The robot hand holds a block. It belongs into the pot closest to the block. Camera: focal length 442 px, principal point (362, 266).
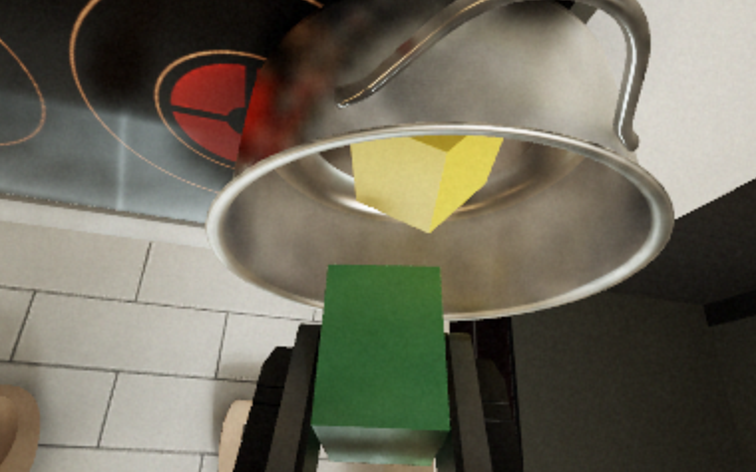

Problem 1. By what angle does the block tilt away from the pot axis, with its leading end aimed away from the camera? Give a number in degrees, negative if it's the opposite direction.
+11
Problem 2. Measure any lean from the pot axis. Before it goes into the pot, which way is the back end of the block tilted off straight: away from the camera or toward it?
The back end is tilted 11° toward the camera.
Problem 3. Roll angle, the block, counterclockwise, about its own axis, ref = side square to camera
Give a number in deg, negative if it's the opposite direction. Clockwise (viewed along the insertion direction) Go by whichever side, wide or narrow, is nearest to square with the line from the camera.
0
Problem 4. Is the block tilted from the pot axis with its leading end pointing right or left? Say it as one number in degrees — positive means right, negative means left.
-1
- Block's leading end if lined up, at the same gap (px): (424, 310)
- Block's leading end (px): (383, 303)
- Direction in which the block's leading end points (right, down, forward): [0.05, -0.83, 0.55]
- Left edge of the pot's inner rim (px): (231, 264)
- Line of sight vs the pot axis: 68°
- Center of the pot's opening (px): (423, 266)
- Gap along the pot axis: 13.4 mm
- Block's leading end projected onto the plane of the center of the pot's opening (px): (384, 258)
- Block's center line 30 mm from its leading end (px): (380, 416)
